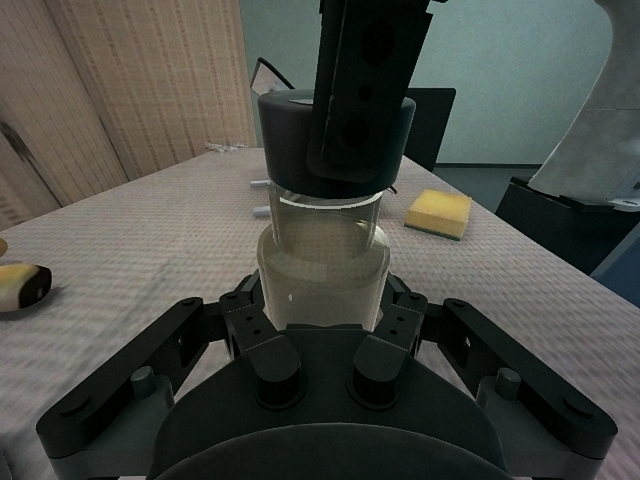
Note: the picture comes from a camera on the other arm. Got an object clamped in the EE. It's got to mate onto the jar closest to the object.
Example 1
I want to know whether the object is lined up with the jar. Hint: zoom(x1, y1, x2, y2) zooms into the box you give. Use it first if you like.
zoom(230, 90, 460, 320)
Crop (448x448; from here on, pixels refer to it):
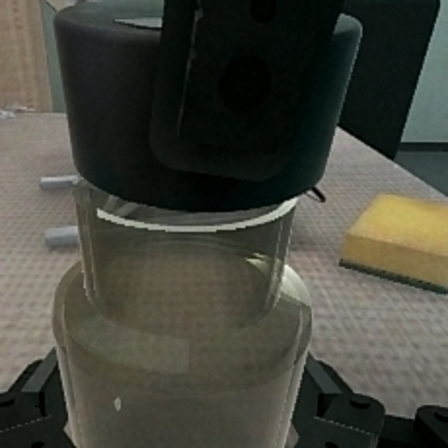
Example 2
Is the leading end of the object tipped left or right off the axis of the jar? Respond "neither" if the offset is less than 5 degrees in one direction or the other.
neither
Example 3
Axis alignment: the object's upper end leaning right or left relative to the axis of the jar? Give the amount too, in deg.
right, 1 degree
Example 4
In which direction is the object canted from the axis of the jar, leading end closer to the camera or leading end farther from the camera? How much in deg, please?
farther, 8 degrees
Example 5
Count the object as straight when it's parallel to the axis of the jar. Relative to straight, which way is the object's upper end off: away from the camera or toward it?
Its upper end is off toward the camera.
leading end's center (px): (198, 151)
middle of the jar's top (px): (184, 186)
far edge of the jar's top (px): (186, 157)
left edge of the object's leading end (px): (76, 147)
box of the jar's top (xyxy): [73, 157, 298, 231]
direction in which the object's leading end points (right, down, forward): [-0.02, 0.76, 0.65]
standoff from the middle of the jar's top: 8 mm
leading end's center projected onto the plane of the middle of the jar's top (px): (196, 185)
